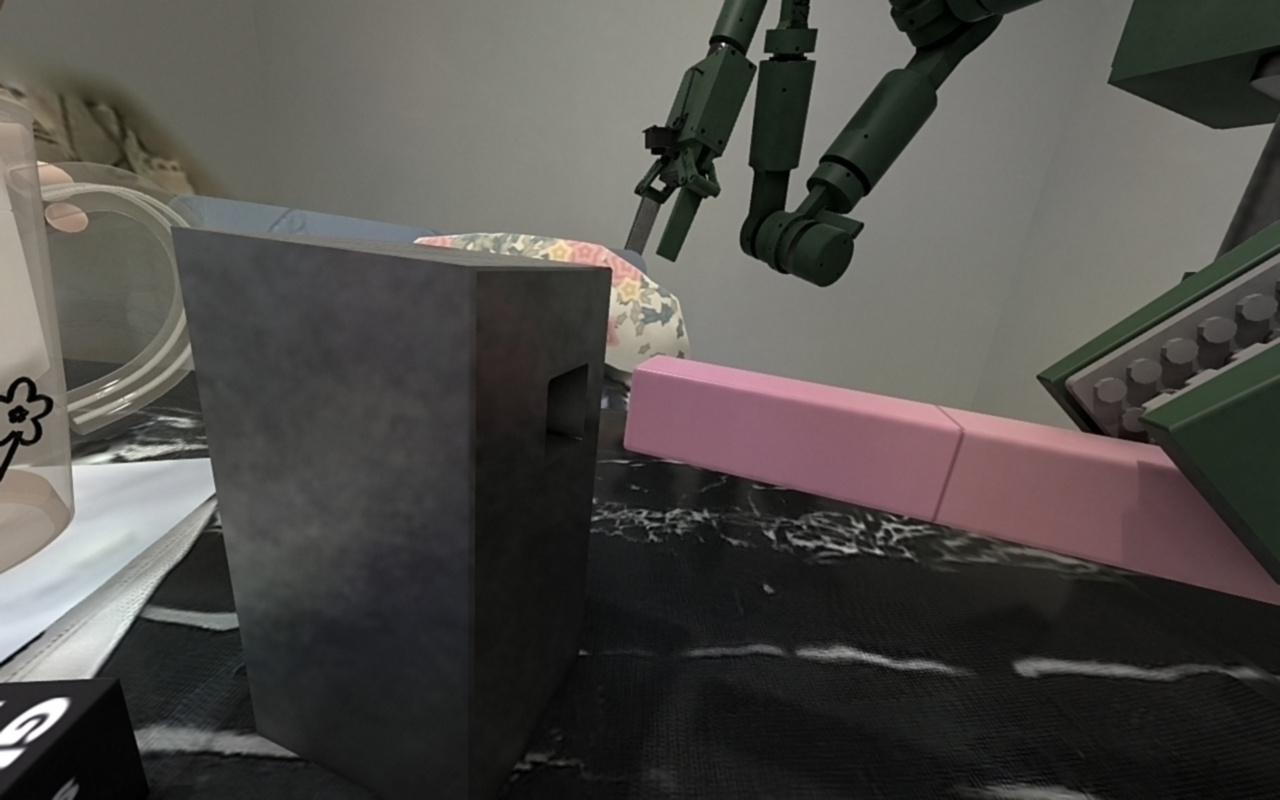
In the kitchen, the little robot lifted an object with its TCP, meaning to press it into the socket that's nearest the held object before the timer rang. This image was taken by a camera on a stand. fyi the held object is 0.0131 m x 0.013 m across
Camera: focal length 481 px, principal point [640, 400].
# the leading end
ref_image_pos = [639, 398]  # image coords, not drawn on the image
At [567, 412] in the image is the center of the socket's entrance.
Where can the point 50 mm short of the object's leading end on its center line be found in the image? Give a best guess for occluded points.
[993, 472]

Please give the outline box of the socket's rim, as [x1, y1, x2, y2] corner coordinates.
[543, 362, 588, 469]

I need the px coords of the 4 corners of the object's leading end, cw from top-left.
[632, 365], [656, 353], [646, 425], [621, 449]

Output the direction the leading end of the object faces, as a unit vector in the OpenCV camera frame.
[-0.95, -0.20, 0.25]

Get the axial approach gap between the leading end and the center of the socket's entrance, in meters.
0.0121 m

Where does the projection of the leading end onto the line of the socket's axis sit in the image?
[635, 427]

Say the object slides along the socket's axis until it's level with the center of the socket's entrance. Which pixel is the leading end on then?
[571, 385]

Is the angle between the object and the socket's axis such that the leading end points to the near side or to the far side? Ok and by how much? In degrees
Near side, 1°

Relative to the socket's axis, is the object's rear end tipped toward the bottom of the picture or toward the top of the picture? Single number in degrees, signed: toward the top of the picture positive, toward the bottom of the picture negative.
-1

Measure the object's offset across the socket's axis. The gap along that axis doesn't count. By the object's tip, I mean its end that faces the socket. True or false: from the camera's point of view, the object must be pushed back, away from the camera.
True

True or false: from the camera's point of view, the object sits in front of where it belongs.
True

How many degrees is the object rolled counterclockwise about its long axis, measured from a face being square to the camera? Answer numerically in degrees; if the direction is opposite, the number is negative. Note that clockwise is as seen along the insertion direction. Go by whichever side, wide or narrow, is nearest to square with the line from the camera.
16
